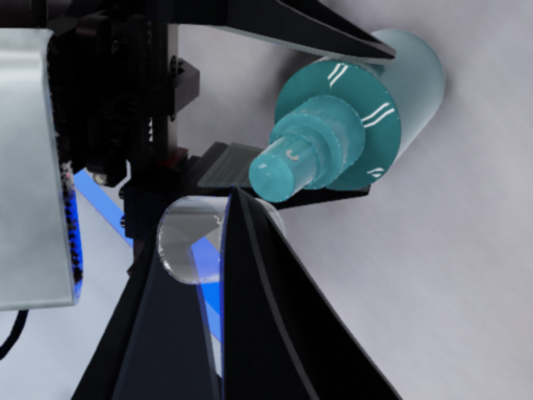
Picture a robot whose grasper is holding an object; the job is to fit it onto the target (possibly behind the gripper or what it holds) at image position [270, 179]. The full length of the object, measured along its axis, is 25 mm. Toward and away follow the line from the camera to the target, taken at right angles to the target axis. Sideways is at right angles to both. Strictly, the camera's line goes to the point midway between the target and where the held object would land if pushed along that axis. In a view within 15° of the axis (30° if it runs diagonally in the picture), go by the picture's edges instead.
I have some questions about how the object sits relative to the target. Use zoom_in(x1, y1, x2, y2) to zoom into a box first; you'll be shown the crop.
zoom_in(130, 120, 400, 390)
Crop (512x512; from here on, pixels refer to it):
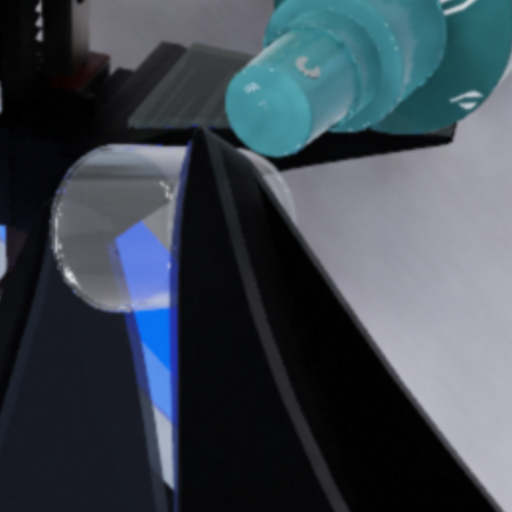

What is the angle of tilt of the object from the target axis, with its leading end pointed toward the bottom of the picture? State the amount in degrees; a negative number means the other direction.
+22

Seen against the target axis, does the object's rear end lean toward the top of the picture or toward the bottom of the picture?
up

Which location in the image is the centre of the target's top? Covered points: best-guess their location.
(266, 113)

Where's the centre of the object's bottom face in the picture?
(230, 224)

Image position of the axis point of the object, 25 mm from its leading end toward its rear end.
(111, 228)

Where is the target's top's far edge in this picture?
(237, 139)

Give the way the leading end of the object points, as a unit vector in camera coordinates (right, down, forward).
[0.52, 0.04, 0.85]

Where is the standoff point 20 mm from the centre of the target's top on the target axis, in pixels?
(196, 170)

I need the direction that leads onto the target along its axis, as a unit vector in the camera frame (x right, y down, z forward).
[0.47, -0.41, 0.79]

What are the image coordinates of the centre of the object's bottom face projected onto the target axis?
(201, 166)

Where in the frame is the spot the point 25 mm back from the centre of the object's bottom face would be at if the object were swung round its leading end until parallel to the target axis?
(125, 323)

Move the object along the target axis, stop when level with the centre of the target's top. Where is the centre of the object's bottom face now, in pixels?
(292, 167)
